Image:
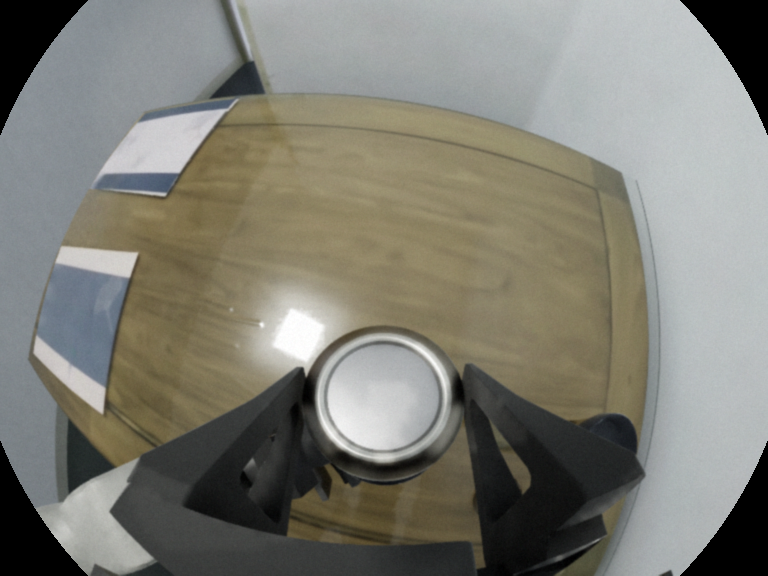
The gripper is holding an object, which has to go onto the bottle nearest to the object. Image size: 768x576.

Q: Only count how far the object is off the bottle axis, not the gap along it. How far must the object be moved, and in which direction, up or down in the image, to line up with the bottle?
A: 16.3 mm down
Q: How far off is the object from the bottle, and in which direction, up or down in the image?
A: 16.3 mm up
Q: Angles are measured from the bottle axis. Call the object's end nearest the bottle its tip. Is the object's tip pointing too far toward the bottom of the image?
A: Yes
